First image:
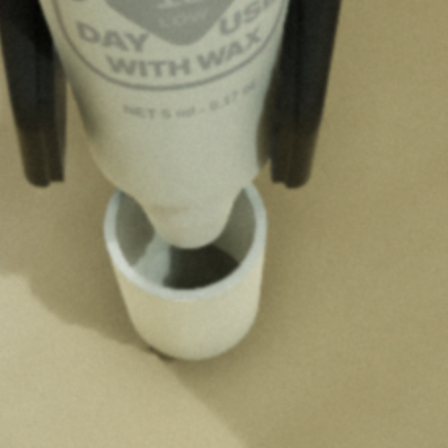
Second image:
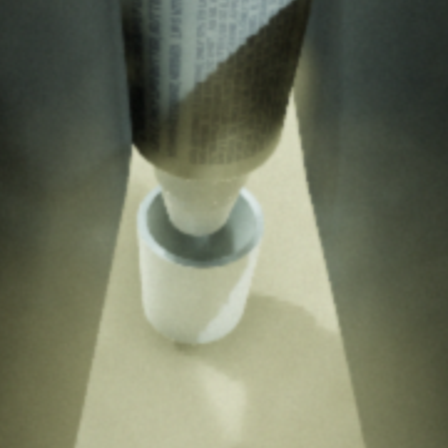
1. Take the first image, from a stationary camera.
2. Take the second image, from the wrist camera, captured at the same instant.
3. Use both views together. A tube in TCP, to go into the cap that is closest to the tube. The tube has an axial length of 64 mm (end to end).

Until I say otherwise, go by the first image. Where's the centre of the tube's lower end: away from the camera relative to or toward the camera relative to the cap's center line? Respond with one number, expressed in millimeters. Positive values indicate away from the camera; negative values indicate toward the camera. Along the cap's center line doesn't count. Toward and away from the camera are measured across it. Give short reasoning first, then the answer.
The first image: bottom at (189, 218), cap at (185, 224)
The second image: bottom at (197, 215), cap at (201, 218)
Let g be the gap along the axis, d the offset away from the first image's camera, and s the offset to the right in the first image
s ≈ 0.5 mm
In the first image it looks 0.5 mm out along the axis: 0.41 g + 0.91 d = 0.5
In the second image it looks 0.4 mm out along the axis: 0.65 g - 0.75 d - 0.13 s = 0.4
Solving: g = 0.9 mm, d = 0.1 mm
So: 0.1
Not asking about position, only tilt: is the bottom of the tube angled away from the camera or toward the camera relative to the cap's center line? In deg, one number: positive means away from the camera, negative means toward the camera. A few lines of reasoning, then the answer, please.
If it were straight, the tube would be seen about 25° from end-on
It's seen about 29° from end-on
Its rear end leans 29 - 25 = 4° away from the camera, so its bottom points toward the camera
So: -4
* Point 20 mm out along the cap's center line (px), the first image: (172, 121)
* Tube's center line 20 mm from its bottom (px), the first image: (178, 97)
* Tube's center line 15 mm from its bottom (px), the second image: (205, 130)
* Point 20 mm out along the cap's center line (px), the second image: (213, 91)
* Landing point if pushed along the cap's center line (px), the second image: (197, 220)
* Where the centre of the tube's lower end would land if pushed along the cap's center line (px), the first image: (190, 222)
